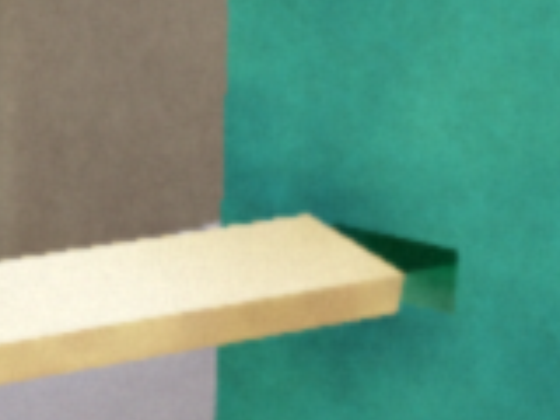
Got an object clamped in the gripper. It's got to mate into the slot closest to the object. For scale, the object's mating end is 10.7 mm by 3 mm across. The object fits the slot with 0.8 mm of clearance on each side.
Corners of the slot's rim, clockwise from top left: [331, 222], [458, 250], [455, 315], [329, 285]
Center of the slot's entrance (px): [392, 268]
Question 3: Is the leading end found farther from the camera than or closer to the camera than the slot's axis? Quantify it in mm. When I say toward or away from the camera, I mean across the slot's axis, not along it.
2.4 mm closer
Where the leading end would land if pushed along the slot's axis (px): [414, 252]
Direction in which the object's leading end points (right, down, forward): [0.73, -0.11, 0.67]
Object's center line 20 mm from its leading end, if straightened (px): [151, 297]
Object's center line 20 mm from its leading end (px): [148, 296]
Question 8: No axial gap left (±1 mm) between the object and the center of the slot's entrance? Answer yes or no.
No
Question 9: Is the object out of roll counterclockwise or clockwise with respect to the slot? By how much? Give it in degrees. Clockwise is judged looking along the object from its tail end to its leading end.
14 deg clockwise
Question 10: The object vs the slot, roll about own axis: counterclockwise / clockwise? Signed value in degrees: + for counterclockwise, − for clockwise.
-14
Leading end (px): [355, 262]
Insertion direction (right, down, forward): [0.72, -0.11, 0.68]
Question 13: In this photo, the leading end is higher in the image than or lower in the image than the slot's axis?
Higher
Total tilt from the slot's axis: 1 deg
